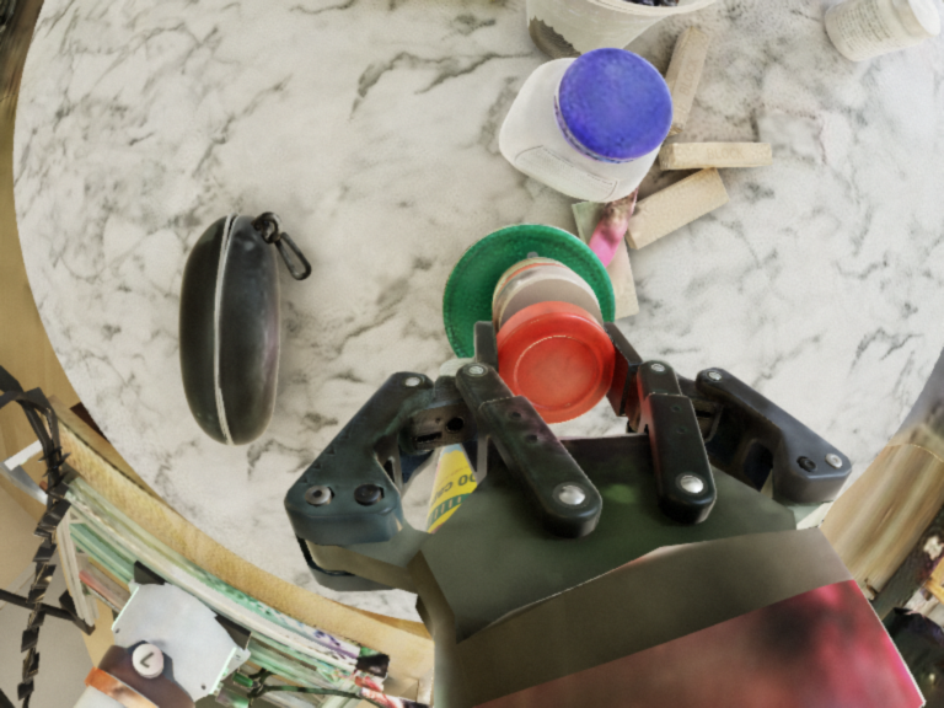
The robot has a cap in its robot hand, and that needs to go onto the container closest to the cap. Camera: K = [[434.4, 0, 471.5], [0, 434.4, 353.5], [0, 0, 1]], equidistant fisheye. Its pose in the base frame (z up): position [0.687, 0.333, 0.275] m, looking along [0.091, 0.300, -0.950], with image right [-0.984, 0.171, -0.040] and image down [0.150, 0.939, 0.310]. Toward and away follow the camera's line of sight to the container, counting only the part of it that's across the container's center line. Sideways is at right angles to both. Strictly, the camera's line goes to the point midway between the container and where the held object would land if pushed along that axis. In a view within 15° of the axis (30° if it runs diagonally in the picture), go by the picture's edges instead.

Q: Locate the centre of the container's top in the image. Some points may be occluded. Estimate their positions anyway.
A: (552, 330)
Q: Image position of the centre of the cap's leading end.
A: (549, 356)
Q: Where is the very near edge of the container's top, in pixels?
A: (530, 283)
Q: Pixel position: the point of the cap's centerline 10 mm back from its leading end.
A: (554, 369)
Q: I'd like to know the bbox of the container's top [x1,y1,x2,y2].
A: [499, 278, 603, 379]
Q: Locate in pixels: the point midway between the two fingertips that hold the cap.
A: (542, 341)
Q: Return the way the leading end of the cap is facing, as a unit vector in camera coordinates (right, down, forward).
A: [-0.01, -0.45, 0.89]
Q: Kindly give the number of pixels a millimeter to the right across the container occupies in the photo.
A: 2.7
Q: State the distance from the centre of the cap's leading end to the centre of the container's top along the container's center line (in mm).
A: 4 mm
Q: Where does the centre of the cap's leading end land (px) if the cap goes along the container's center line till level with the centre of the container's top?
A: (548, 353)
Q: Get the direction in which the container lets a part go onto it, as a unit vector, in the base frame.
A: [0.00, 0.00, -1.00]
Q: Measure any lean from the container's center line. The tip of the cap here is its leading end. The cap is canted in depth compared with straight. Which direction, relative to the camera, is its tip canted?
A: Toward the camera
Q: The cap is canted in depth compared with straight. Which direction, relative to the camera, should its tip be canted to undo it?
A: Away from the camera
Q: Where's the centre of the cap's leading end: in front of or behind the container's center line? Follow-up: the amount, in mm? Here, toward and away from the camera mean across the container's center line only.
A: behind, 7 mm
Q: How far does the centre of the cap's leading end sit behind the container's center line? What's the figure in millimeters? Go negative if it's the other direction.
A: 7
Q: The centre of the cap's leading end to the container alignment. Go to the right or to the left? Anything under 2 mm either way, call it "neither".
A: right
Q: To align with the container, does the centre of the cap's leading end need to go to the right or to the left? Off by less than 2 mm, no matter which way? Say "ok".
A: right
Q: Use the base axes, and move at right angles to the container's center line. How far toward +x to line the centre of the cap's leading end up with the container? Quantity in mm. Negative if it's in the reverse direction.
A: -3
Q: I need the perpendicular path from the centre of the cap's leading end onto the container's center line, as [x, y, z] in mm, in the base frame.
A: [-2.5, -8.4, 0.0]
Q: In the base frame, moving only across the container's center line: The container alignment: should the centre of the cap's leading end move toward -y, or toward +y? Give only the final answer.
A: -y
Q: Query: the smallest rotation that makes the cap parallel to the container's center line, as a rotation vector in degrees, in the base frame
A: [9, 1, 0]
